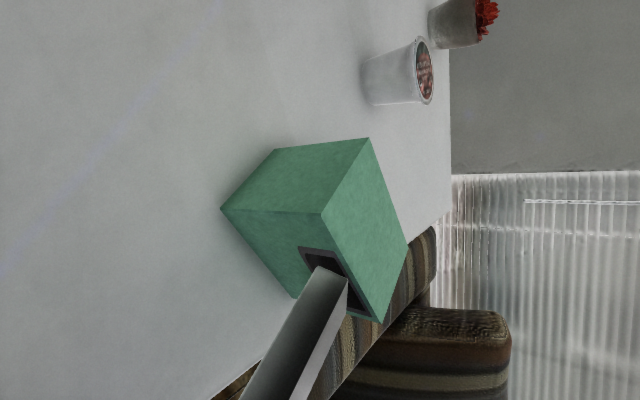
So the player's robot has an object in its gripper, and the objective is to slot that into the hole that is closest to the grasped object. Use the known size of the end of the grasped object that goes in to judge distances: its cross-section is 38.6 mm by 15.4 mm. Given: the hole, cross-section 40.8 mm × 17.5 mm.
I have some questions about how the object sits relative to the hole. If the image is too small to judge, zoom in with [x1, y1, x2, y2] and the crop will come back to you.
[160, 130, 430, 400]
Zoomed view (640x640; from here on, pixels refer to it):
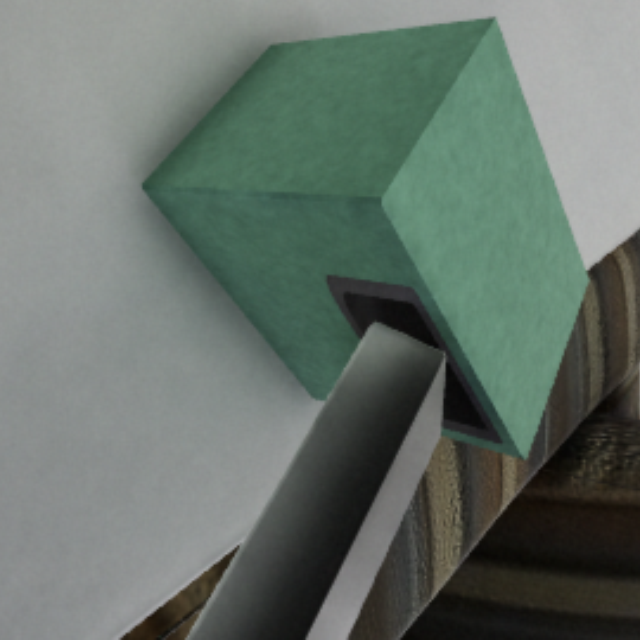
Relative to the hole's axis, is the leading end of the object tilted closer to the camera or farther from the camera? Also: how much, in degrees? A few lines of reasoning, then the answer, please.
If it were straight, the object would be seen about 68° from end-on
It's seen about 70° from end-on
Its back end leans 70 - 68 = 2° farther from the camera, so its leading end points closer to the camera
So: 2° closer
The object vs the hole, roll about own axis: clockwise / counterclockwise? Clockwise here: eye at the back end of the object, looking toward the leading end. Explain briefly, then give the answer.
Across its leading end, its midline runs from (372, 361) to (444, 396)
Matched to the hole, that would run from (376, 369) to (442, 388)
So it's rolled about 24° clockwise
So: Clockwise
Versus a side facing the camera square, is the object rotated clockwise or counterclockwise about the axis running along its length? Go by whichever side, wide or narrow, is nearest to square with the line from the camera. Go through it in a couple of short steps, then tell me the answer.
Across its leading end, its midline runs from (372, 361) to (444, 396)
Square to the camera, that would run from (372, 358) to (443, 399)
So it's rolled about 11° counterclockwise
So: Counterclockwise
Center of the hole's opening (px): (414, 363)
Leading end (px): (407, 378)
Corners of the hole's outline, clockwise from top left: (333, 290), (413, 303), (489, 431), (415, 411)
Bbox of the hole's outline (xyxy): [333, 290, 489, 431]
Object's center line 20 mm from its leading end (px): (355, 478)
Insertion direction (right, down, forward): [0.45, -0.68, 0.58]
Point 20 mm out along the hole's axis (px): (366, 461)
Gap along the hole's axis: 3.2 mm
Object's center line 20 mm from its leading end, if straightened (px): (358, 478)
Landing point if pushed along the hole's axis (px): (415, 364)
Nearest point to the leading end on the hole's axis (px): (407, 378)
